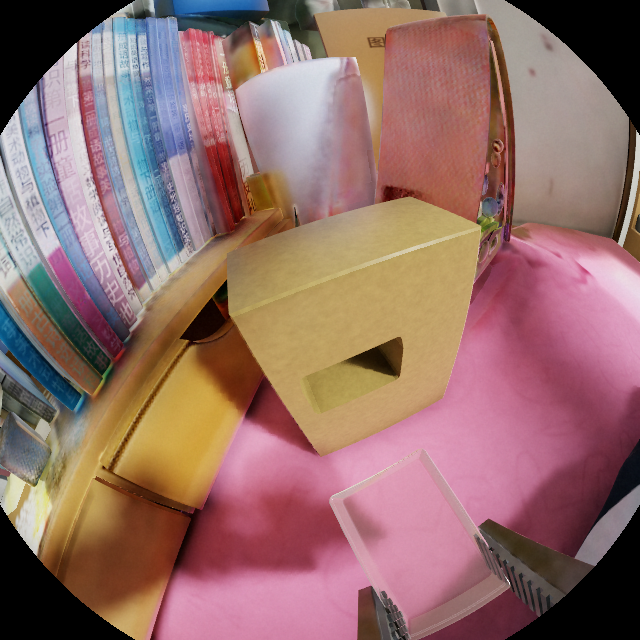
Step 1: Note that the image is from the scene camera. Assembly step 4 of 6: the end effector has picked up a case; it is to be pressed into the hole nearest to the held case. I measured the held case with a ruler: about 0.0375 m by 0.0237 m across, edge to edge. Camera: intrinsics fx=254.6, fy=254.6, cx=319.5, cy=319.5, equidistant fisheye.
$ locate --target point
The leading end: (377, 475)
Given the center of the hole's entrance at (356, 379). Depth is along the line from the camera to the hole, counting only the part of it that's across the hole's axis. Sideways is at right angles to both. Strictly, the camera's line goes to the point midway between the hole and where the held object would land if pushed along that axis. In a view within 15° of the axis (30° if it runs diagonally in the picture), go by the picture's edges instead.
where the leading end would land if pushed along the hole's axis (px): (343, 405)
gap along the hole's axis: 33.8 mm
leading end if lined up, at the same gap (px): (399, 454)

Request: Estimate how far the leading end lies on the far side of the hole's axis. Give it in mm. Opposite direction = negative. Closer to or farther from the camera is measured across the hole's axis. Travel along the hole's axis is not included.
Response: 13.8
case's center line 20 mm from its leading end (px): (403, 520)

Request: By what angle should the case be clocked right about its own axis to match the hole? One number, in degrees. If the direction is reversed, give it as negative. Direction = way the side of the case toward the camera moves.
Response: 6

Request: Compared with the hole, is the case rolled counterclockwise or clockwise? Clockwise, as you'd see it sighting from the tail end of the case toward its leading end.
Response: counterclockwise
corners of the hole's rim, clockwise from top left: (296, 379), (403, 334), (401, 377), (314, 415)

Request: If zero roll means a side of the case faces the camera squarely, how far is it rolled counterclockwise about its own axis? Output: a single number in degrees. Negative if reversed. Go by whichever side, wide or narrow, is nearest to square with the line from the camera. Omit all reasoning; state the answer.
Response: 1

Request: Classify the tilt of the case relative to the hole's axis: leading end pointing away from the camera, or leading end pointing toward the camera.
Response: toward
